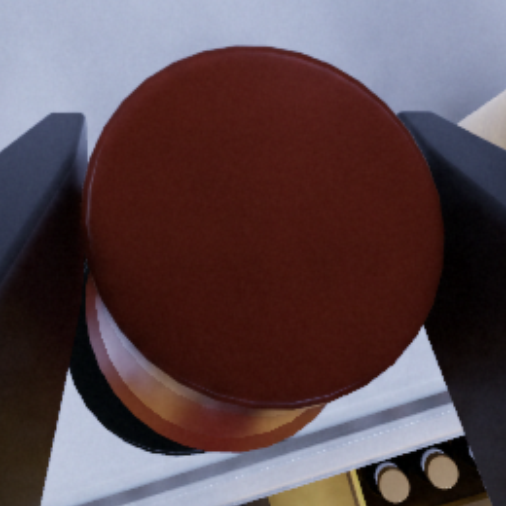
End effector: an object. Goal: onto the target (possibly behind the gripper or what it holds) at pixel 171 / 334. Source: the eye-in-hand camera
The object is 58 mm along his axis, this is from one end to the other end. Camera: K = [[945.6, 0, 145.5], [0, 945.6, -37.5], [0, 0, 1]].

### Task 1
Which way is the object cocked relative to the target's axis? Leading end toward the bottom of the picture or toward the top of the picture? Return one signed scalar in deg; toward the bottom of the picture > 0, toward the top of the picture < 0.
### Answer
12

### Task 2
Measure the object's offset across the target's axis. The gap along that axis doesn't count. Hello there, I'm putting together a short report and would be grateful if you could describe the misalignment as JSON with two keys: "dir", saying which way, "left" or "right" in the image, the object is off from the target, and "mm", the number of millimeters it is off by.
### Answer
{"dir": "right", "mm": 7.6}

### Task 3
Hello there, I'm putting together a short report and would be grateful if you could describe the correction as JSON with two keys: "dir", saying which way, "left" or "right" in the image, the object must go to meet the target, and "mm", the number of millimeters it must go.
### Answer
{"dir": "left", "mm": 7.6}

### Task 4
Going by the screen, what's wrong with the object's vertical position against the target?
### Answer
It's high

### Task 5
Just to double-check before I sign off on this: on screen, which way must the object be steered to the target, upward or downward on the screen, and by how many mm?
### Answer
Downward, 5.0 mm

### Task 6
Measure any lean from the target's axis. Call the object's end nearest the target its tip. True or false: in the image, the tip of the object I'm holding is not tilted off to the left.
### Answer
False

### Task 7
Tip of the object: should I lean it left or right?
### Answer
Right.
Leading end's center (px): (220, 301)
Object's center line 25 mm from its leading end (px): (233, 268)
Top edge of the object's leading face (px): (215, 167)
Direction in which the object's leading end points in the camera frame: [0.00, 0.47, 0.88]

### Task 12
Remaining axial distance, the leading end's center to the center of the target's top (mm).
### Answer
Hard to tell when looking along the axis: about 0 to 15 mm. A side view would settle it.
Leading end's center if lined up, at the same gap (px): (167, 338)
